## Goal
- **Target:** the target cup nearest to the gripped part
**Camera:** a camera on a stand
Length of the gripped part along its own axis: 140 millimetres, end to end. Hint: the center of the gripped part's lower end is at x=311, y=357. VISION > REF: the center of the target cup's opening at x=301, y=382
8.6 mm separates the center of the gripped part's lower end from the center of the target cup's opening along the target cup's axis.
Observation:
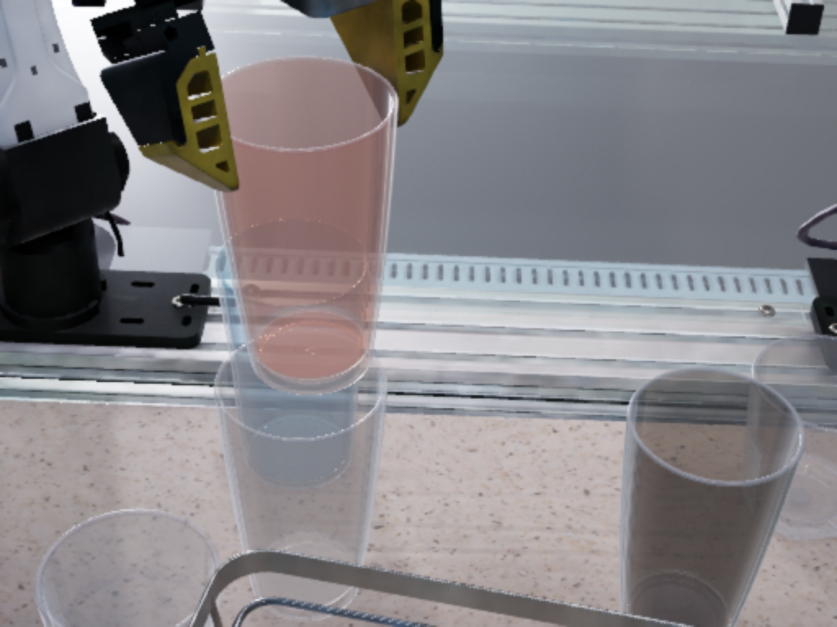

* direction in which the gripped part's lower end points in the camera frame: [-0.01, 0.80, 0.60]
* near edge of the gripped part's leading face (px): x=312, y=396
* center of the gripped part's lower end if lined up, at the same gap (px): x=300, y=368
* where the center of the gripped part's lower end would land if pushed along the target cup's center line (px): x=311, y=371
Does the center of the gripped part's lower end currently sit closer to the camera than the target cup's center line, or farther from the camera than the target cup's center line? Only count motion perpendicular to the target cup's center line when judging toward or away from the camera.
farther
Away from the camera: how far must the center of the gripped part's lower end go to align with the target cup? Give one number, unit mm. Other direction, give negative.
-8.3
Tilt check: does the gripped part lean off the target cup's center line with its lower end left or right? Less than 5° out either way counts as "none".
none
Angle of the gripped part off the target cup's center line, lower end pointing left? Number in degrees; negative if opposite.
-1
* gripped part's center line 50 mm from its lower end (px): x=307, y=273
